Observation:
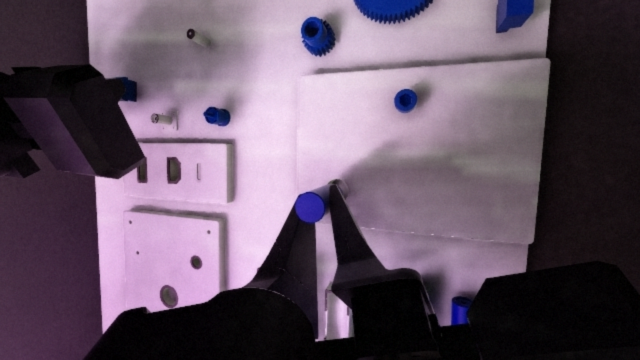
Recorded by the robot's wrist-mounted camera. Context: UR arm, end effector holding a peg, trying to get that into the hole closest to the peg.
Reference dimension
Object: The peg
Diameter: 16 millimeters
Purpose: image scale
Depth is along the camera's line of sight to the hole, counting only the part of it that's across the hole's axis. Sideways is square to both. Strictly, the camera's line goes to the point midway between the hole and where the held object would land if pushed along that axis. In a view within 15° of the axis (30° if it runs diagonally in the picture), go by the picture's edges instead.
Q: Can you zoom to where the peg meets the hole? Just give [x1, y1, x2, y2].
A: [290, 140, 390, 240]
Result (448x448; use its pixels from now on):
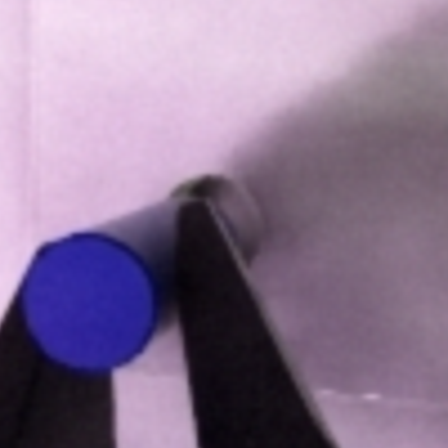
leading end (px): (187, 247)
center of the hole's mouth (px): (209, 229)
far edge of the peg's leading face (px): (141, 269)
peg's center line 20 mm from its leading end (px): (153, 266)
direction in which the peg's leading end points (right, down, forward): [0.27, -0.08, 0.96]
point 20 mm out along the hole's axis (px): (175, 245)
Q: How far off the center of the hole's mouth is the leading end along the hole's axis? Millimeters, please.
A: Hard to tell at this size: probably 0 to 17 mm. A closer look would settle it.
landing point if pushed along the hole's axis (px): (201, 240)
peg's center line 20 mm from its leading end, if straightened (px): (148, 266)
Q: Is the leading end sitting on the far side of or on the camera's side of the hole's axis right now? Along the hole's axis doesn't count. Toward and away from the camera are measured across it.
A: far side
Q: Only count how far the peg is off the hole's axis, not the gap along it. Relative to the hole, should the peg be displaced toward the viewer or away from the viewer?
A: Toward the viewer
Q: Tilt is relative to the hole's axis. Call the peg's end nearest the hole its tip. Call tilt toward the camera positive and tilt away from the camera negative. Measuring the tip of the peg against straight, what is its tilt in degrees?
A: -2.0°
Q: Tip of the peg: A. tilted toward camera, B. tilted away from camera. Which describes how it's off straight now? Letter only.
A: B
